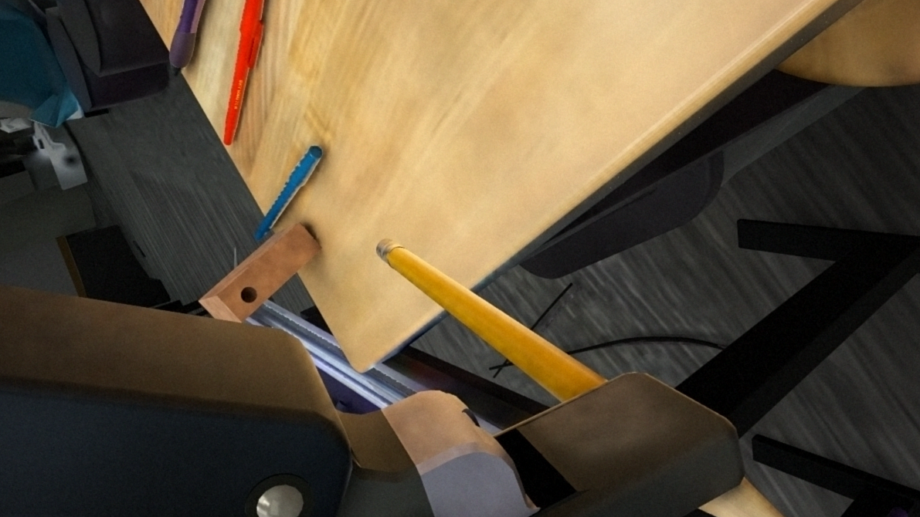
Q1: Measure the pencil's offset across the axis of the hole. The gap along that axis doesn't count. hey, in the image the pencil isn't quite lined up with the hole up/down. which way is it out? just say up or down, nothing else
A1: up
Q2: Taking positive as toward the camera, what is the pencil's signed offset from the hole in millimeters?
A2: +1.2 mm
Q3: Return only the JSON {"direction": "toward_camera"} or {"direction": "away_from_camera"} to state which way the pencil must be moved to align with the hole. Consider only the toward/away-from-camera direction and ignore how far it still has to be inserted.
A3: {"direction": "away_from_camera"}
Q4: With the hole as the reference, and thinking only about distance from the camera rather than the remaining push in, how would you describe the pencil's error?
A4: Closer to the camera than the target
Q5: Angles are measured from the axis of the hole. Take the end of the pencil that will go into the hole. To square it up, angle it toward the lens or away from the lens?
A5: Toward the lens
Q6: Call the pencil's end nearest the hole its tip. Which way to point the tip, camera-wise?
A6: Toward the camera.
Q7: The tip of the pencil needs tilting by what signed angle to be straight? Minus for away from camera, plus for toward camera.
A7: +16°
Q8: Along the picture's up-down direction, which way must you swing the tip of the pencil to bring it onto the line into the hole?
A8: Downward
